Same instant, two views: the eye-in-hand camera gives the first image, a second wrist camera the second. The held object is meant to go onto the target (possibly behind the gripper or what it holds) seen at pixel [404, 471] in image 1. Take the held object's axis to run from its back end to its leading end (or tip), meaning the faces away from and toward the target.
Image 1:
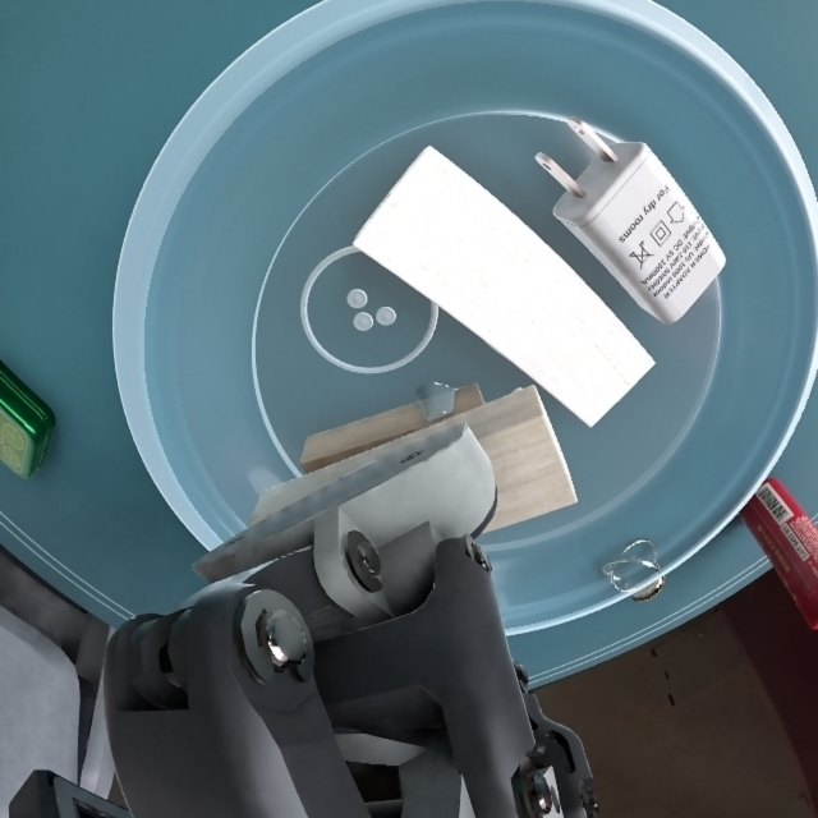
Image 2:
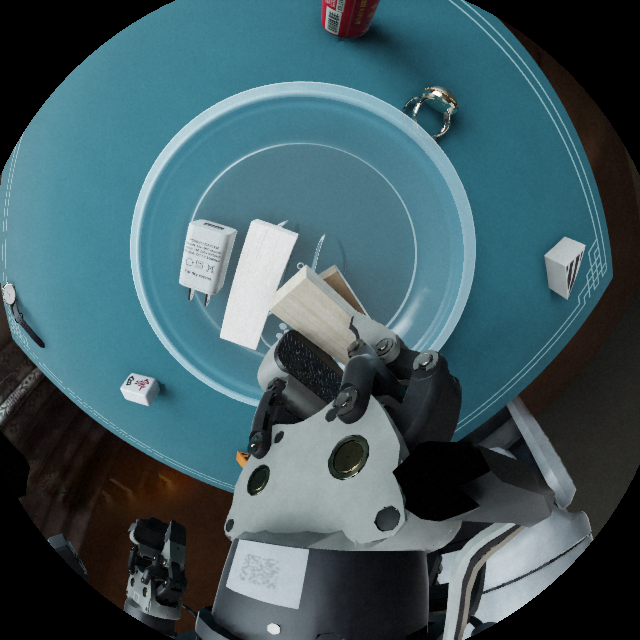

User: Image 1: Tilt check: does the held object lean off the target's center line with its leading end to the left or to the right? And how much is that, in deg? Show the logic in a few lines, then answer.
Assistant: Leading end at [404, 482]
10 mm back along its center line: [400, 506]
If it were straight, that would be at [406, 507]
The difference has a component of 5.3 px to the left
At about 3.63 px/mm, that's 5.3 / 3.63 = 1.5 mm
Its back end leans asin(1.5 / 10) = 9° that way, so its leading end points to the right
Final answer: Right, 9°
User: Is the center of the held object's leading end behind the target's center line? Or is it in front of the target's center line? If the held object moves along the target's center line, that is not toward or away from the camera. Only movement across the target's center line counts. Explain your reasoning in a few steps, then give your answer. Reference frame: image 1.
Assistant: Image 1: leading end at [404, 482], target at [404, 471]
Image 2: leading end at [338, 323], target at [341, 316]
Let g be the gap along the axis, d the offset away from image 1's camera, and s the offset to the right in image 1
s ≈ 0.0 mm
In image 1 it looks 3.4 mm out along the axis: 0.66 g + 0.75 d = 3.4
In image 2 it looks -2.9 mm across the axis (right is positive): 1.0 d - 0.06 s = -2.9
Solving: g = 8.4 mm, d = -2.9 mm
Final answer: In front
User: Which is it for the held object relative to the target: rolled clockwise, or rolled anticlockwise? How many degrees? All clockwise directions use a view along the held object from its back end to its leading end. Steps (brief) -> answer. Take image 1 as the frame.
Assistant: Across its leading end, its midline runs from [291, 519] to [552, 428]
Matched to the target, that would run from [279, 504] to [558, 449]
So it's rolled about 10° anticlockwise
Final answer: Anticlockwise, 10°
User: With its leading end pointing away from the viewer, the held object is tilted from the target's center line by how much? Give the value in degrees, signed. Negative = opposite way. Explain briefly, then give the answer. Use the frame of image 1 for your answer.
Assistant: If it were straight, the held object would be seen about 43° from end-on
It's seen about 42° from end-on
Its back end leans 43 - 42 = 1° toward the viewer, so its leading end points away from the viewer
Final answer: 1
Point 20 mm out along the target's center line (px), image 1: [406, 518]
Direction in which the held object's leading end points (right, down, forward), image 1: [0.11, -0.52, 0.85]
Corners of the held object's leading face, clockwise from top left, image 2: [271, 296], [306, 264], [392, 345], [361, 365]
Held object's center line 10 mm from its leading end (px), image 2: [340, 333]
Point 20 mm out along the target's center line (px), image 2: [345, 331]
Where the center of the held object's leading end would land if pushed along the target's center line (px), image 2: [337, 317]
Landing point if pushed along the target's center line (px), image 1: [404, 464]
